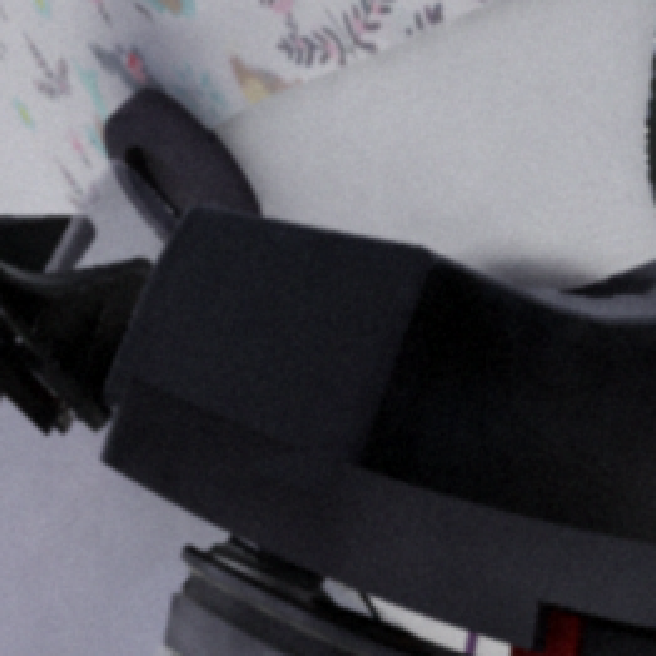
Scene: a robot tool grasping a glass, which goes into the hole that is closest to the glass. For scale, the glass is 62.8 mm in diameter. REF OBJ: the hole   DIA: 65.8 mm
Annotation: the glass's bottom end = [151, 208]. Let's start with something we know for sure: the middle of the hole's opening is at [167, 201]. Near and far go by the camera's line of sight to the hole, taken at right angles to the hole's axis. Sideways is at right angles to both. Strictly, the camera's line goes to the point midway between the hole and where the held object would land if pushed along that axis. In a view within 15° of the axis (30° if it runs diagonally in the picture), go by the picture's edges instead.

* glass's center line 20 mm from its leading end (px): [128, 236]
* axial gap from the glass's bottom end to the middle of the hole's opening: 7.1 mm
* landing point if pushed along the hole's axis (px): [159, 199]
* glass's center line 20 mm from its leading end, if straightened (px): [128, 234]

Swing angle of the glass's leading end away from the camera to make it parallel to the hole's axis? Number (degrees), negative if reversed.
+7

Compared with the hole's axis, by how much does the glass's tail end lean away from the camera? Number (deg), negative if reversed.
+7

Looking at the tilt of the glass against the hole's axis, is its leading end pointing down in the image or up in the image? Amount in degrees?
up, 2°

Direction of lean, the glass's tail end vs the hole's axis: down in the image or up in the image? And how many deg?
down, 2°

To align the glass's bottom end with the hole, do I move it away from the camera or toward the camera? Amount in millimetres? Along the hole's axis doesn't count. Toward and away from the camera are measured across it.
Can't tell exactly from this view: somewhere between 15.0 mm toward and 0.0 mm. A closer look or another angle would help.
